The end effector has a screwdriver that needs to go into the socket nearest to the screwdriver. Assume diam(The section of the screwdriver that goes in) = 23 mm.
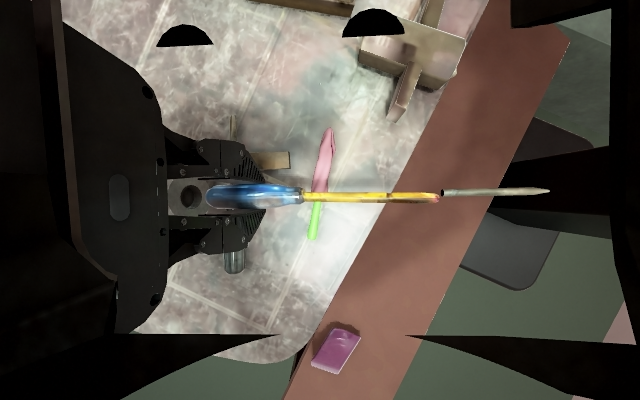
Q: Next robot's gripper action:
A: Swing the screwdriver's back end 9° closer to the camera, pivoting on its leading end. Shift the screwdriver 3 mm farther from the camera. Then push it straight in.
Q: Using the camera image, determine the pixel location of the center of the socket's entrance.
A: x=191, y=197
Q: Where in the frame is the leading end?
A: x=209, y=197
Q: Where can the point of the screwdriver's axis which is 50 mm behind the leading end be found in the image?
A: x=256, y=196
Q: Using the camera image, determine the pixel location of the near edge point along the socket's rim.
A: x=180, y=197
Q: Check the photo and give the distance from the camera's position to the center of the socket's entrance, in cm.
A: 25.1 cm
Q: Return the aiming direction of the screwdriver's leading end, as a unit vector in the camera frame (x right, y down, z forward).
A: [-0.99, 0.01, 0.13]
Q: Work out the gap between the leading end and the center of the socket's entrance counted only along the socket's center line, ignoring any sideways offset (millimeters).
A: 26 mm
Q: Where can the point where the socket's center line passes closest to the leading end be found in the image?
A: x=211, y=197
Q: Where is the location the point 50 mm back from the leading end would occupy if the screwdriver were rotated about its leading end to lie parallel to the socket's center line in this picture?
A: x=252, y=197
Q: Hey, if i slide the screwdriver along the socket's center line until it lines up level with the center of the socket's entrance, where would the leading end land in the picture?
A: x=189, y=197
